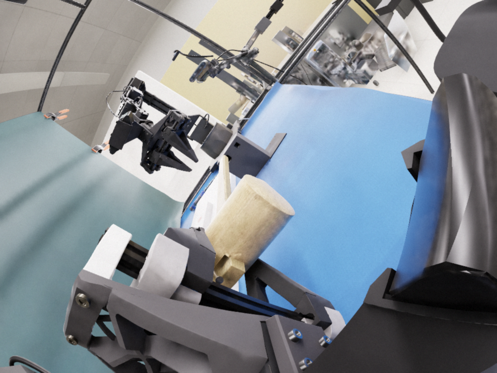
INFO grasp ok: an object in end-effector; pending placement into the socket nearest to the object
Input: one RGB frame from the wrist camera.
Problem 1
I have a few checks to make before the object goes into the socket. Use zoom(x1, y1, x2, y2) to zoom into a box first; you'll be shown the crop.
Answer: zoom(180, 110, 280, 210)
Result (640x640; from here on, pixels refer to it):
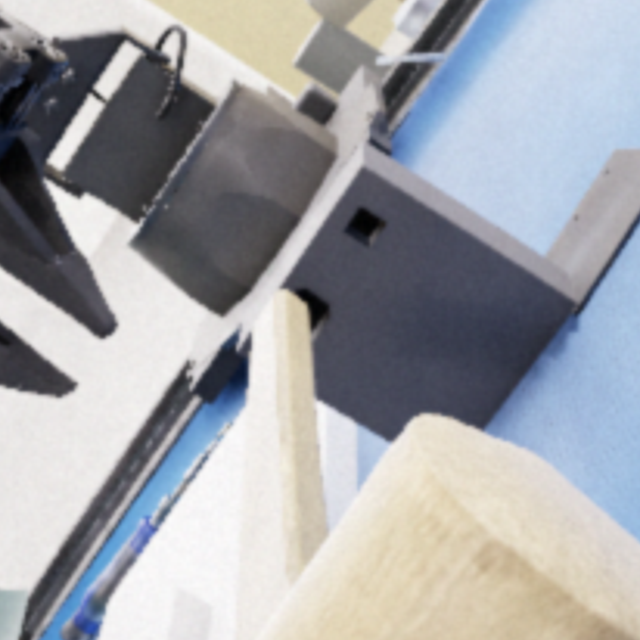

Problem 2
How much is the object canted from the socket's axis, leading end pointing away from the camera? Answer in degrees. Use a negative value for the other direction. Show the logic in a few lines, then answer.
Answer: Leading end at (281, 319)
50 mm back along its center line: (282, 369)
If it were straight, that would be at (270, 387)
The difference has a component of 19.2 px toward the camera
At about 3.62 px/mm, that's 19.2 / 3.62 = 5.3 mm
Its rear end leans asin(5.3 / 50) = 6° that way, so its leading end points away from the camera
=> 6

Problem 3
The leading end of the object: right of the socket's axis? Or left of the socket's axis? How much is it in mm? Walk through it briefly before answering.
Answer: Leading end at (281, 319), socket at (301, 319)
Gap along the axis ≈ 25.8 mm
Pushed straight in, it lands at (285, 290)
Its miss has a component of 19.9 px left
Scale that way ≈ 3.3 px/mm
Offset = 19.9 / 3.3 = 6.0 mm
=> left, 6.0 mm

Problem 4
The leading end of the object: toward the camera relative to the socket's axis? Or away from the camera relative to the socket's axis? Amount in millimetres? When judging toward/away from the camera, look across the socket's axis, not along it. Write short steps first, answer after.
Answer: Leading end at (281, 319), socket at (301, 319)
Gap along the axis ≈ 25.8 mm
Pushed straight in, it lands at (285, 290)
Its miss has a component of 27.2 px toward the camera
Scale that way ≈ 3.1 px/mm
Offset = 27.2 / 3.1 = 8.8 mm
=> toward, 8.8 mm

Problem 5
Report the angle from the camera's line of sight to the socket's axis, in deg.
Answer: 20°

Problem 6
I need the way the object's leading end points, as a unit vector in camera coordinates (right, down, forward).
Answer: [-0.10, -0.36, 0.93]
